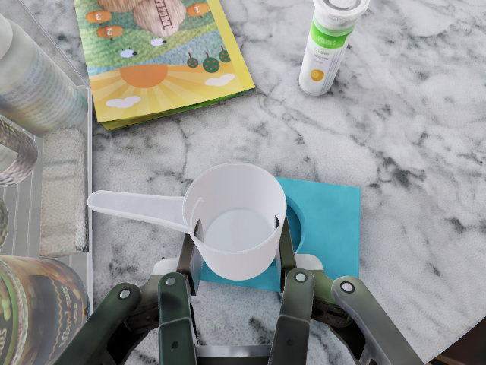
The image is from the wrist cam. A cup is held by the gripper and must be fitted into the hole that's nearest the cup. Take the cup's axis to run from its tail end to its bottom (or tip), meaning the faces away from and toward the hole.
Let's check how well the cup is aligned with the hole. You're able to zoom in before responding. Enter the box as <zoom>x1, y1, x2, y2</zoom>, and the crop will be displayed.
<zoom>140, 135, 370, 365</zoom>
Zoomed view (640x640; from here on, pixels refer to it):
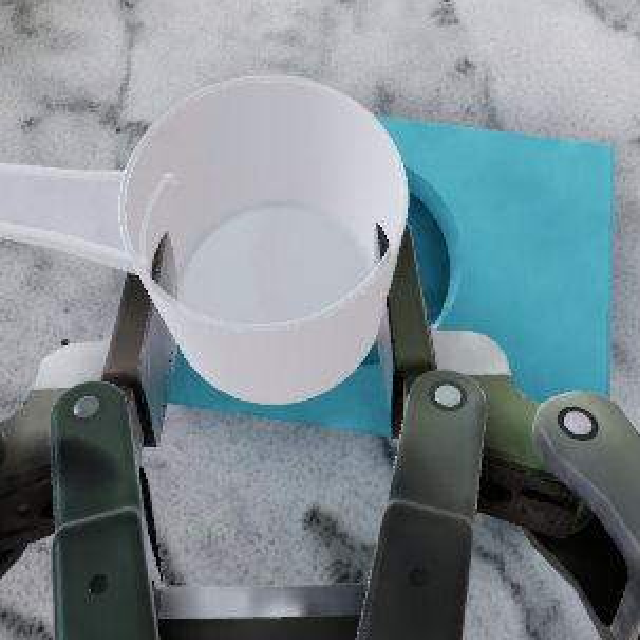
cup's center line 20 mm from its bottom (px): (271, 259)
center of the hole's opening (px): (355, 255)
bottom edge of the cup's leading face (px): (275, 406)
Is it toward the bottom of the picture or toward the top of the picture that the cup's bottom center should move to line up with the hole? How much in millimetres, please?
12 mm up
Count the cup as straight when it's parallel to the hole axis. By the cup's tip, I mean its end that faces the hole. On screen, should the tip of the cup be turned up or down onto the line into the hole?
up
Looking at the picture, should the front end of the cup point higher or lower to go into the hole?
higher
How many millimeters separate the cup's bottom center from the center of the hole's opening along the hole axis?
Can't tell exactly when looking along the axis: probably 10 to 30 mm. A look from the side would help.
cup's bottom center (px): (277, 297)
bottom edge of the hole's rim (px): (357, 366)
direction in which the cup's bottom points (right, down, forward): [0.04, 0.53, 0.85]
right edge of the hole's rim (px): (462, 254)
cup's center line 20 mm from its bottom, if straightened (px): (272, 285)
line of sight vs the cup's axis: 21°
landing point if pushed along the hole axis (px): (279, 306)
